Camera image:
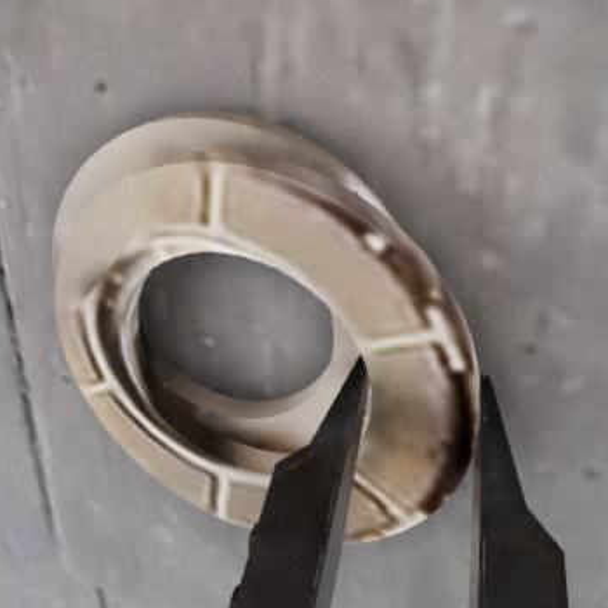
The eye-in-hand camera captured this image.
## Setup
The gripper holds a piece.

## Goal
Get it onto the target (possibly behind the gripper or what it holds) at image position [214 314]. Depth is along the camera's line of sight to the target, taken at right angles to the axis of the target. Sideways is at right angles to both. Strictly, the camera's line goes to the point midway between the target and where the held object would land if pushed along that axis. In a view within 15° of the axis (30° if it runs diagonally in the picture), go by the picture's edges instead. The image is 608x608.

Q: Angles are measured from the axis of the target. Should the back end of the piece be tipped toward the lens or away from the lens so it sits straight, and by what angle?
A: Toward the lens, 2°
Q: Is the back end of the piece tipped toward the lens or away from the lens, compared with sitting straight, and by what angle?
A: Away from the lens, 2°
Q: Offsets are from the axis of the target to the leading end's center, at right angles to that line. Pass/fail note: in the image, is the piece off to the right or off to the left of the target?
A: Off to the right
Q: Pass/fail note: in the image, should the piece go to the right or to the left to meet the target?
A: To the left
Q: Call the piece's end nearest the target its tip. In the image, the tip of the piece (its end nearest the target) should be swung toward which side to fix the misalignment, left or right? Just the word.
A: right
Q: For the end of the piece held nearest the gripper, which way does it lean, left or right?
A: right
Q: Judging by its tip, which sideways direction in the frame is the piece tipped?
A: Left
